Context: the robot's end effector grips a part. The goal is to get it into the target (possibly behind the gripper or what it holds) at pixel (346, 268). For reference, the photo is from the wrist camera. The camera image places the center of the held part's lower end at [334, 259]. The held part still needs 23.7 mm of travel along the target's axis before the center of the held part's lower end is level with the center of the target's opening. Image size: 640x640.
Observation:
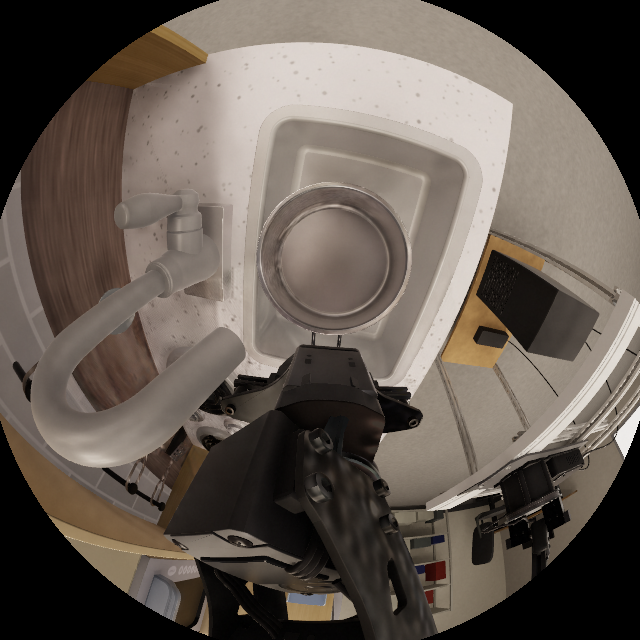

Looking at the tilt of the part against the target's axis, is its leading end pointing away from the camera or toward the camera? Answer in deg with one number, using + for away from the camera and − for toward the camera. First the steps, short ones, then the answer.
Leading end at [334, 259]
20 mm back along its center line: [334, 257]
If it were straight, that would be at [332, 268]
The difference has a component of 10.6 px toward the camera
At about 1.47 px/mm, that's 10.6 / 1.47 = 7.2 mm
Its tail end leans asin(7.2 / 20) = 21° that way, so its leading end points away from the camera
Answer: +21

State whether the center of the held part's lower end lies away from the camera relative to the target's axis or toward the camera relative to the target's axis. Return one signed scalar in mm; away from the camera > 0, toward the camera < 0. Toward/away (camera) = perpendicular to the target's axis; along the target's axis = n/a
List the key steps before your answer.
Leading end at [334, 259], target at [346, 268]
Gap along the axis ≈ 23.7 mm
Pushed straight in, it lands at [336, 252]
Its miss has a component of 15.3 px toward the camera
Scale that way ≈ 1.14 px/mm
Offset = 15.3 / 1.14 = 13.4 mm
Answer: -13.4
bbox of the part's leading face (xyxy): [277, 205, 391, 317]
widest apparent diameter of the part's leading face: 114 px
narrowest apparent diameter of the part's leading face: 111 px
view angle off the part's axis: 5°
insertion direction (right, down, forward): [0.12, -0.51, 0.85]
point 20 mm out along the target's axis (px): [345, 277]
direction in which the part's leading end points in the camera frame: [0.07, -0.17, 0.98]
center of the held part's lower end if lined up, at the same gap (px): [345, 278]
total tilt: 21°
